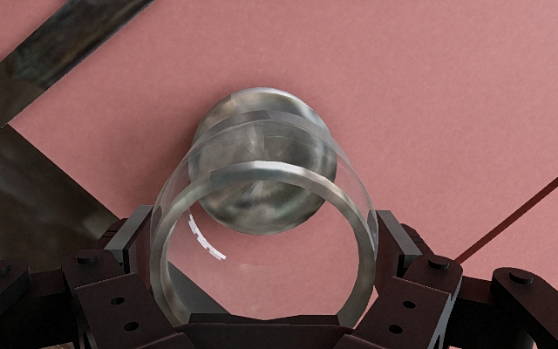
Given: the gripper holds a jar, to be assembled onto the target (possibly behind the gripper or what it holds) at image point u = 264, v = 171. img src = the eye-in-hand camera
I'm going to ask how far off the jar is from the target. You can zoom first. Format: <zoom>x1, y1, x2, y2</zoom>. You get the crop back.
<zoom>90, 69, 370, 349</zoom>
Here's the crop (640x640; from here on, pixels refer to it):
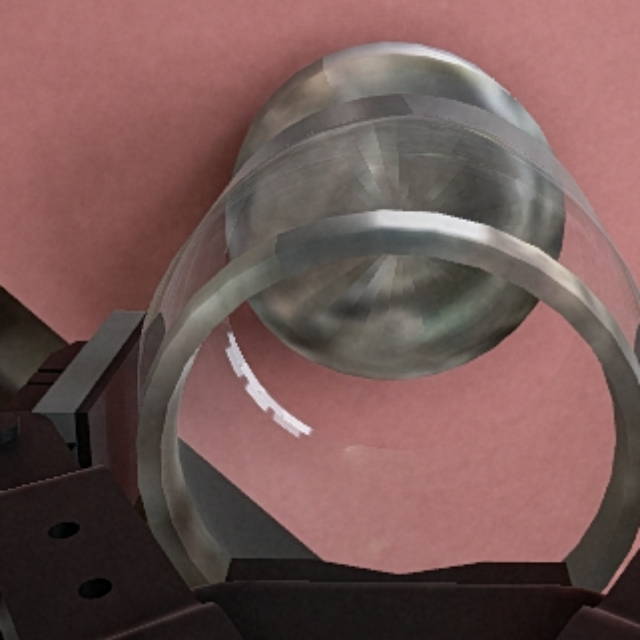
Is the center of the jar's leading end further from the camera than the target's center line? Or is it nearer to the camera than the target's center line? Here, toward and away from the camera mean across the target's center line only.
further
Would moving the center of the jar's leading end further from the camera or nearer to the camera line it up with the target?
nearer
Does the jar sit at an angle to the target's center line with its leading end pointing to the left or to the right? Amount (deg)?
6.0° right
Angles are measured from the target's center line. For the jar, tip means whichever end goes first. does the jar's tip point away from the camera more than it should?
yes
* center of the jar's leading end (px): [404, 291]
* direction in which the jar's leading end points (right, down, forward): [-0.01, -0.32, 0.95]
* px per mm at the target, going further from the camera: 4.8
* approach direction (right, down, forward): [-0.12, -0.32, 0.94]
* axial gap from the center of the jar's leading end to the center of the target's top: 13 mm
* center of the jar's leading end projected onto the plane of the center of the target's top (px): [399, 267]
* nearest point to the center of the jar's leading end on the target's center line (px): [406, 255]
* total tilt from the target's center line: 6.2°
